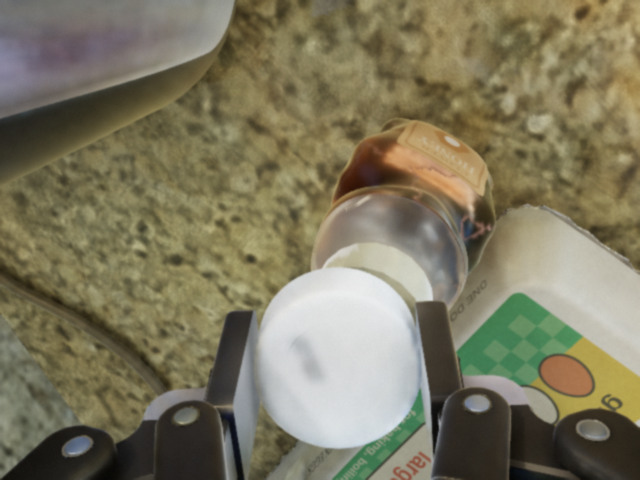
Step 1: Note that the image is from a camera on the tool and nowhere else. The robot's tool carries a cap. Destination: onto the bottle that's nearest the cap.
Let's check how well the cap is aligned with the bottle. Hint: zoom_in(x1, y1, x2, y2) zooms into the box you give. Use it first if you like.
zoom_in(180, 190, 470, 480)
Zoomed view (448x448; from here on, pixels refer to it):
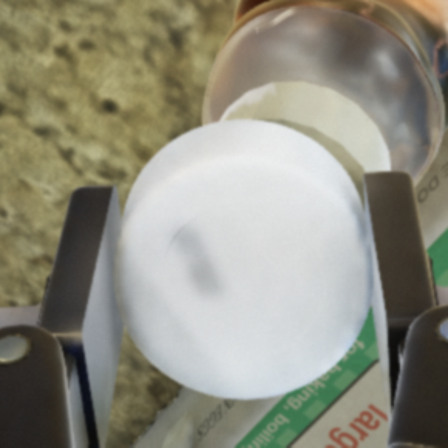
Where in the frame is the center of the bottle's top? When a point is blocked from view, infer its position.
(280, 207)
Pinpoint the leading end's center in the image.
(243, 237)
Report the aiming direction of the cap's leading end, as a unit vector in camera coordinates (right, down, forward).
[0.04, -0.20, 0.98]
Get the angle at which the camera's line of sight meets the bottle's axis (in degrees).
33.6
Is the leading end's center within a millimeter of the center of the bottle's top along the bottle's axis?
No
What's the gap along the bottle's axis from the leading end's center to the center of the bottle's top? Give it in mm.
14 mm
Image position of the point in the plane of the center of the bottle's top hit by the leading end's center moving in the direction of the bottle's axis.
(263, 196)
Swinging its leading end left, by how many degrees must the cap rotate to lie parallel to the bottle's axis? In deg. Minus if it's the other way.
-8.8
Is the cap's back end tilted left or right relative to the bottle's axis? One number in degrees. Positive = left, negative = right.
-8.8
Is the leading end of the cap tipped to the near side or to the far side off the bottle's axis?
Far side
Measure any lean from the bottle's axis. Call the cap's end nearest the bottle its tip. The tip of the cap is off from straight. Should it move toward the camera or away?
toward
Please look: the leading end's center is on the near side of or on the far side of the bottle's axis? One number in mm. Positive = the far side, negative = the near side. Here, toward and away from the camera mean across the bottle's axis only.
0
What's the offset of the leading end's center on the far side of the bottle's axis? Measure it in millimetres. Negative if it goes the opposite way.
0
